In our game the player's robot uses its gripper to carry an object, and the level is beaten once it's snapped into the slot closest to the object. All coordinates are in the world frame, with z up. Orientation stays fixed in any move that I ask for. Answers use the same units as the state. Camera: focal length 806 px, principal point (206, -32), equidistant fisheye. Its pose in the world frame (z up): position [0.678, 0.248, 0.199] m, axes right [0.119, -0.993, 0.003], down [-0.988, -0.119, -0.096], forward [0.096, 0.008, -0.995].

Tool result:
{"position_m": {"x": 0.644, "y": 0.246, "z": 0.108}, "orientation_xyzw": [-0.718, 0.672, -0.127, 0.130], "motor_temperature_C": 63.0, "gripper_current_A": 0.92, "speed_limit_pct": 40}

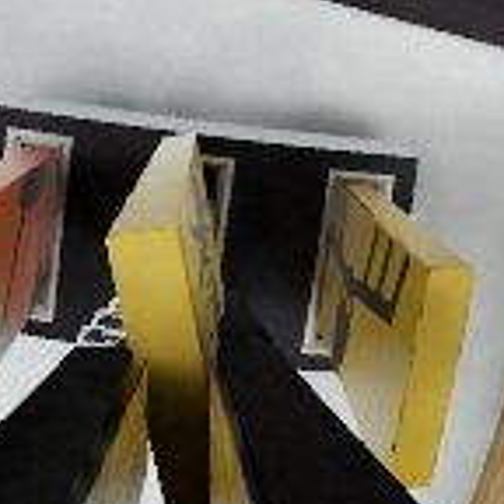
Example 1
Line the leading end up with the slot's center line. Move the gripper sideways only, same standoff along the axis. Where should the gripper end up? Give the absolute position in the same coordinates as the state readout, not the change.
{"x": 0.636, "y": 0.246, "z": 0.108}
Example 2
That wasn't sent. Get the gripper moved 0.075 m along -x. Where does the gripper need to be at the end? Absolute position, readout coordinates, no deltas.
{"x": 0.569, "y": 0.246, "z": 0.108}
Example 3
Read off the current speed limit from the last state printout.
40%
